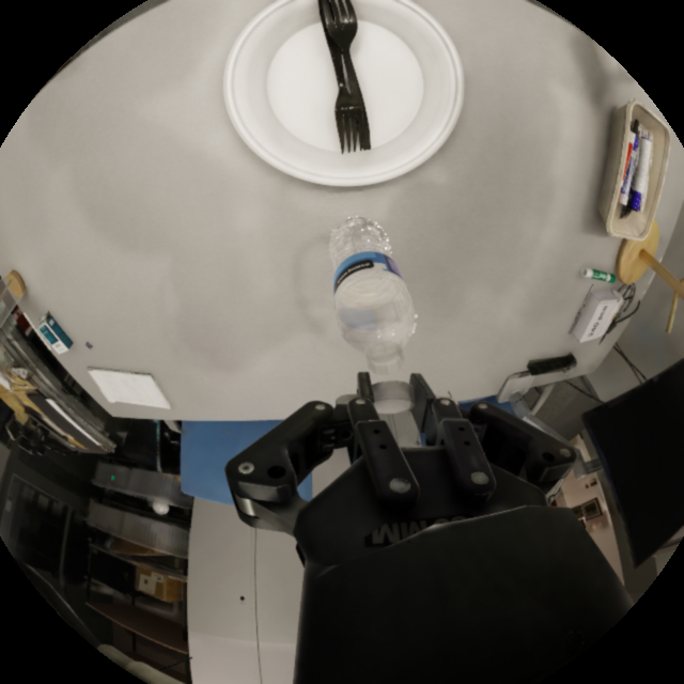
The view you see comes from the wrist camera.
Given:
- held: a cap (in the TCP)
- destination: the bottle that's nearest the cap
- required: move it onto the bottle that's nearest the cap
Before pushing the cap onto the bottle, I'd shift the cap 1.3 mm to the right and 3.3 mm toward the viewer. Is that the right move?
Not yet. Swing the cap's rear end 8° to the right and 12° toward the viewer, pivoting on its leading end. Then make that move, and slide it straight on.

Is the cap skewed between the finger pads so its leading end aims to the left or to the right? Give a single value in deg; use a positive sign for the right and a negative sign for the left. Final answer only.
0
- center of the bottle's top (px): (386, 364)
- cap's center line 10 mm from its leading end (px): (390, 404)
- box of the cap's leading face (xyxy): [366, 379, 413, 397]
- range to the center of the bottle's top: 17.6 cm
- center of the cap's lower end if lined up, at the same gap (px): (391, 385)
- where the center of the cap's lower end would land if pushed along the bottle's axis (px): (385, 367)
